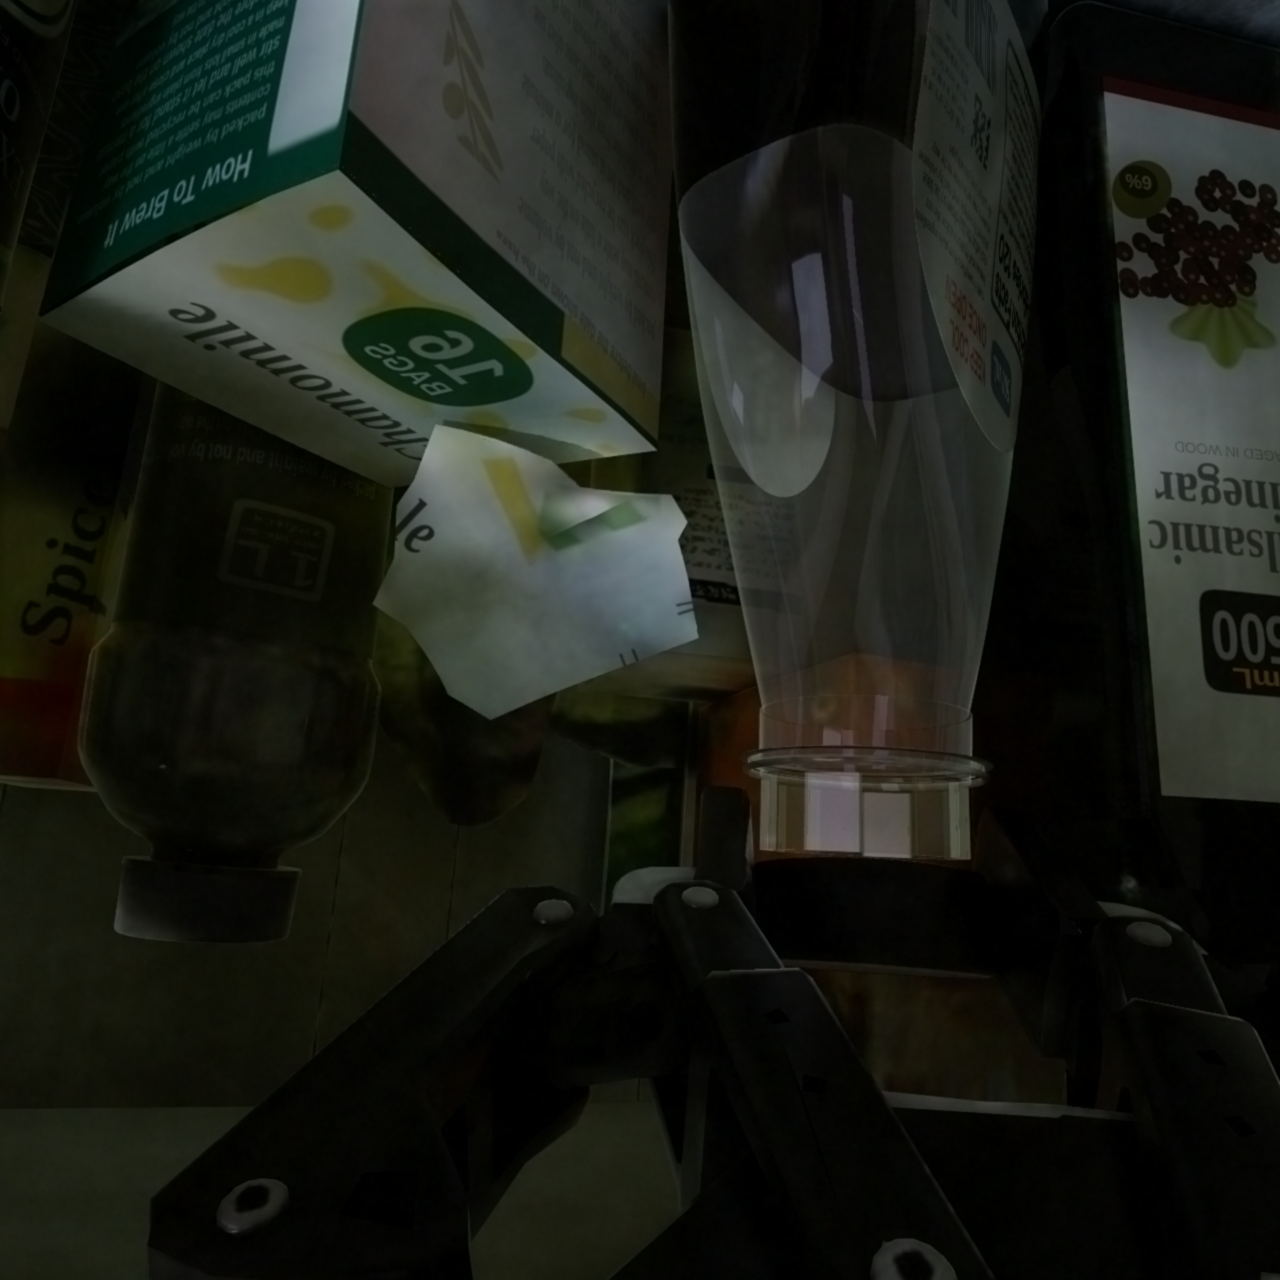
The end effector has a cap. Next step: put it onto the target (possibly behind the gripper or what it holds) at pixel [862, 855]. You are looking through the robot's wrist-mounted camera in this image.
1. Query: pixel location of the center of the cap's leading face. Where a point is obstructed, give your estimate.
[863, 872]
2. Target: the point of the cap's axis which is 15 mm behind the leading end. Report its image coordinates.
[865, 967]
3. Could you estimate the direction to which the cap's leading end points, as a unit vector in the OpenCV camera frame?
[0.06, -0.94, 0.34]
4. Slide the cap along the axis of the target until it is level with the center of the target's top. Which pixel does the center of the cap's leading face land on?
[863, 856]
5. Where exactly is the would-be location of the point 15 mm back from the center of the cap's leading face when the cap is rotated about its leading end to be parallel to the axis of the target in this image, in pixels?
[862, 967]
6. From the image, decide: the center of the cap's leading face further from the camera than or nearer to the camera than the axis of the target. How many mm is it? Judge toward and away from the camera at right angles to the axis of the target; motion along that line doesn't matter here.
Can't tell exactly from this view: probably between 18.0 mm nearer and 10.0 mm further. I'd look again from closer, or from another side.
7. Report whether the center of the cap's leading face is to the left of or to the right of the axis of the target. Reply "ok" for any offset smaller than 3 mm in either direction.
ok
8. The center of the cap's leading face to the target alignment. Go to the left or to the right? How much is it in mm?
Left, 0.3 mm
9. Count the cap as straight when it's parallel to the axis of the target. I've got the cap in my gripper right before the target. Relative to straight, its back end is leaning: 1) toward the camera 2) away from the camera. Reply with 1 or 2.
1
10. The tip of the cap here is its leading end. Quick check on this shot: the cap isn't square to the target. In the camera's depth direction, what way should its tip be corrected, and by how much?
Toward the camera, 6°
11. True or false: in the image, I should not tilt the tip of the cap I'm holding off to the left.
True
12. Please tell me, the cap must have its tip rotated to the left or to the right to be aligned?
To the right.
